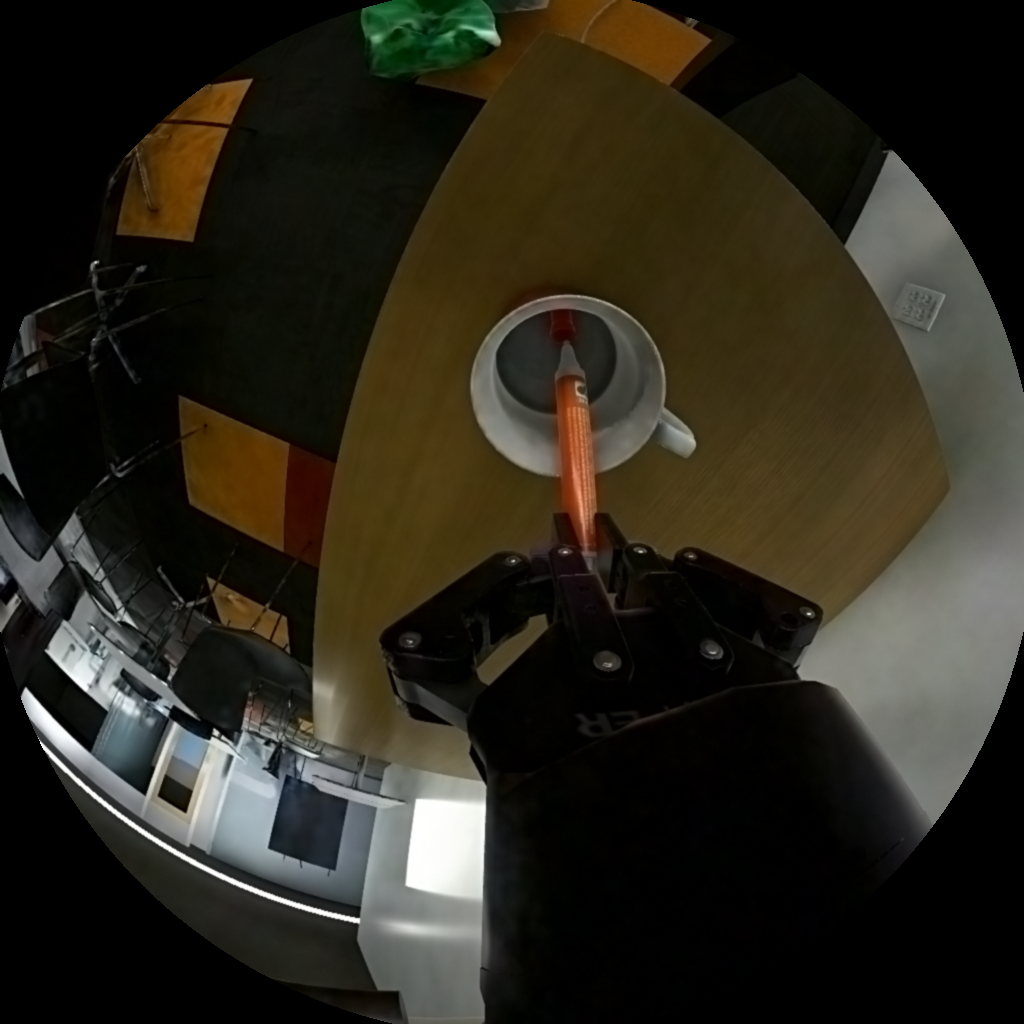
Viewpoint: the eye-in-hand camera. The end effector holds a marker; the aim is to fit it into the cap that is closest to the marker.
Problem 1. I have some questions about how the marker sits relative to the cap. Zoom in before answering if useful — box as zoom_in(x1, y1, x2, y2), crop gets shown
zoom_in(510, 280, 610, 380)
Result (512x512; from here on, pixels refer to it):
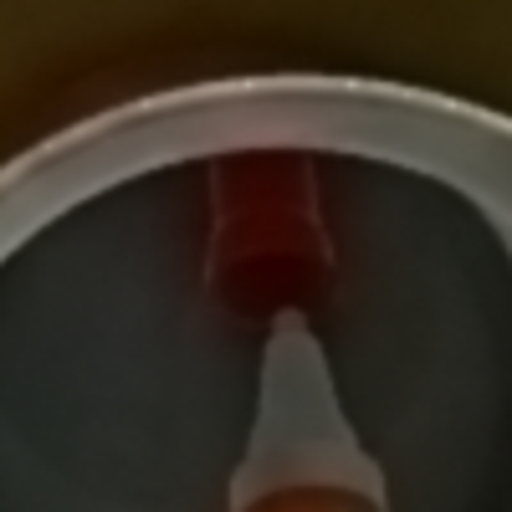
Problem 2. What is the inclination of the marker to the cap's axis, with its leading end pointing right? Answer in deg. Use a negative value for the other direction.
-1
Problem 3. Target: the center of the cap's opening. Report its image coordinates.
(272, 286)
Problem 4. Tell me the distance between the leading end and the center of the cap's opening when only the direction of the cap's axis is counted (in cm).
0.62
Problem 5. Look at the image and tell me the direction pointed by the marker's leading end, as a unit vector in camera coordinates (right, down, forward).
[0.00, -0.97, 0.24]
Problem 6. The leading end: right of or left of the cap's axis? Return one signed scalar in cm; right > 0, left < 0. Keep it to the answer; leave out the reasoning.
0.16
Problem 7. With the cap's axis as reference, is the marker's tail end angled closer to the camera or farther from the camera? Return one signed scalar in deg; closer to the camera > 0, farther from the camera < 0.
1
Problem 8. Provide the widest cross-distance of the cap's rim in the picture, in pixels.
109
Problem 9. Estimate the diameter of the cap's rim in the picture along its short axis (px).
68
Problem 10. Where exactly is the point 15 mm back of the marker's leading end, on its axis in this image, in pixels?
(299, 415)
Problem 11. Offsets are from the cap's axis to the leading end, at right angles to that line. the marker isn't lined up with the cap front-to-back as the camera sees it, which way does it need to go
back, away from the camera
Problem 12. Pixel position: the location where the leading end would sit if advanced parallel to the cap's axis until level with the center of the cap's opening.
(284, 274)
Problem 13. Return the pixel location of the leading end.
(288, 314)
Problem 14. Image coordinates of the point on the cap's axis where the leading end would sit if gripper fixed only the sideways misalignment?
(276, 326)
